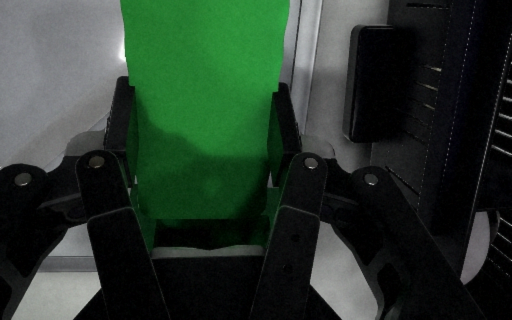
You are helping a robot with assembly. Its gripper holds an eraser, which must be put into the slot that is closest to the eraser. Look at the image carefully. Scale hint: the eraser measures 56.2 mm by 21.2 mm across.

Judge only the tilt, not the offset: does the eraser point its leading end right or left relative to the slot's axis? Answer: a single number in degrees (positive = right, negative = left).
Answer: 3
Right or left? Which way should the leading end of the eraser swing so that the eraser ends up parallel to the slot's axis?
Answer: left
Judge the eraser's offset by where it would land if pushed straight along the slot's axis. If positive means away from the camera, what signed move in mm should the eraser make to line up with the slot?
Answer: -5.9 mm
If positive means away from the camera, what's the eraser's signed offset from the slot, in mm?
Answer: +5.9 mm
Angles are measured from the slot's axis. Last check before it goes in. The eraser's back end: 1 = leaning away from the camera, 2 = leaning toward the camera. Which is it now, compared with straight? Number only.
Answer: 1
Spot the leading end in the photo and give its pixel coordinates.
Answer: (203, 205)
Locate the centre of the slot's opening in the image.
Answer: (213, 234)
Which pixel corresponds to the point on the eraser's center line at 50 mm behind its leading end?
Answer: (205, 107)
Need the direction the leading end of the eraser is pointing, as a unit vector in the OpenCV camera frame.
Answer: [-0.08, 0.85, 0.52]
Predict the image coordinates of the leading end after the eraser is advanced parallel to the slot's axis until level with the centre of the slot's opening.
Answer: (202, 222)
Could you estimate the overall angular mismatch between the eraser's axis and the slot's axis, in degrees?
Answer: 22°
